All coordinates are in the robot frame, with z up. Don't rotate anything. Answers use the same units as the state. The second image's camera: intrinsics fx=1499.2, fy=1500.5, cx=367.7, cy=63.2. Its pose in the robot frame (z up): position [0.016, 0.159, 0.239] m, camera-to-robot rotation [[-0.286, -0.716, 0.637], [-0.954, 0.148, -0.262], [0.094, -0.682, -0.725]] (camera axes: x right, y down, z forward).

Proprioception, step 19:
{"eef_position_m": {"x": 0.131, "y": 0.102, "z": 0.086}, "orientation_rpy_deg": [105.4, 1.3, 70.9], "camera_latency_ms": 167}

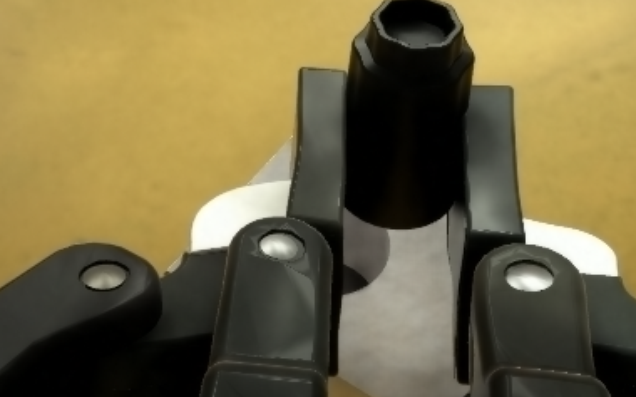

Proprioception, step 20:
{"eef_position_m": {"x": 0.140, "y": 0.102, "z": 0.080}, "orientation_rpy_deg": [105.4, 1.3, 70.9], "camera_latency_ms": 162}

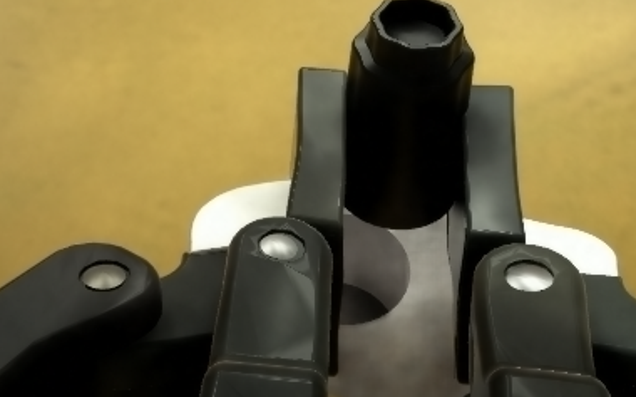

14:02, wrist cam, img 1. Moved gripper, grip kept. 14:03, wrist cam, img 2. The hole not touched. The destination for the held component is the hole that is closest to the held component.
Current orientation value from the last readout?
[105.4, 1.3, 70.9]

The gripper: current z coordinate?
0.080

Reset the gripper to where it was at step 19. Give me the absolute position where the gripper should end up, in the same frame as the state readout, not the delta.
{"x": 0.131, "y": 0.102, "z": 0.086}

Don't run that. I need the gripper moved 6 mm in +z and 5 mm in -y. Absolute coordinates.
{"x": 0.140, "y": 0.097, "z": 0.086}
